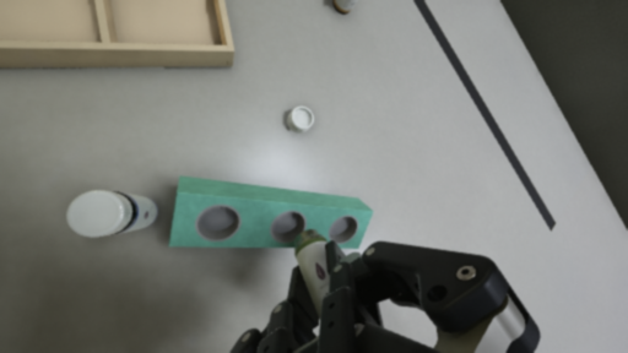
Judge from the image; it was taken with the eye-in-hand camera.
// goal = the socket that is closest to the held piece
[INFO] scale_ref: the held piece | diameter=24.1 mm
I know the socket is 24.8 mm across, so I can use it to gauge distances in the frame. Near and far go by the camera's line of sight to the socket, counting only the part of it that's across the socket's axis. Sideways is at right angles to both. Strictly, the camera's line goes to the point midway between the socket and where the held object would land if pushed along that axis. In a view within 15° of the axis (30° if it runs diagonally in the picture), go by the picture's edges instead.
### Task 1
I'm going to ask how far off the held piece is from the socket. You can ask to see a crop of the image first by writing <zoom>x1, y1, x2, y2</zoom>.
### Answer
<zoom>230, 150, 360, 280</zoom>
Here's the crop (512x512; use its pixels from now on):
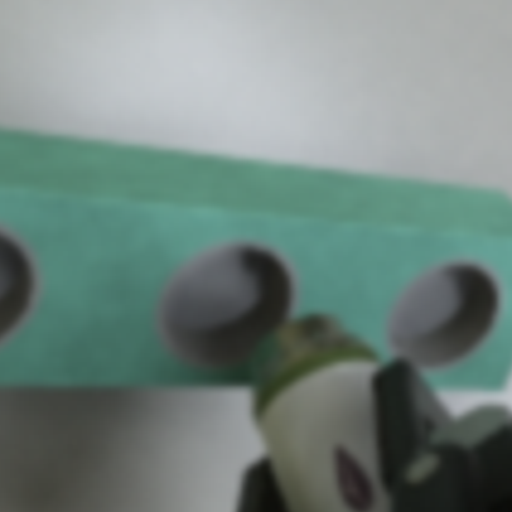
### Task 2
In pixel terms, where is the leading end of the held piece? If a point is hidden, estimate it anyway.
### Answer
x=298, y=346
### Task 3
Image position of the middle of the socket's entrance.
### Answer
x=229, y=305
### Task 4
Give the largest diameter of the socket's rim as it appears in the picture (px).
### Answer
136
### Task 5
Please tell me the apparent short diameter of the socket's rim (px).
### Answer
105
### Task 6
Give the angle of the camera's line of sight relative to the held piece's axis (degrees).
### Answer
60
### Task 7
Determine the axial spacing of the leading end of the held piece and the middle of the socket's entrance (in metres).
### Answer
0.0122
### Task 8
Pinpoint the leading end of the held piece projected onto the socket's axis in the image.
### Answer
x=250, y=344
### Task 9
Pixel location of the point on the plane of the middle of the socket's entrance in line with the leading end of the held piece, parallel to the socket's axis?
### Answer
x=276, y=309
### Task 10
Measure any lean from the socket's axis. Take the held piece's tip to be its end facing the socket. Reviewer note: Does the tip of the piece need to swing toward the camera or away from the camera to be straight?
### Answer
The tip needs to swing 18° away from the camera.
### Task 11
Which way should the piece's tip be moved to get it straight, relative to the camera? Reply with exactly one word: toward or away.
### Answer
away
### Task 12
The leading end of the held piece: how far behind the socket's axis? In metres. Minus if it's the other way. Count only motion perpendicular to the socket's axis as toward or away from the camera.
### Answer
0.0065
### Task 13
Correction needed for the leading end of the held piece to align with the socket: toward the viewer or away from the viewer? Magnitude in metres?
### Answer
0.0065 m toward
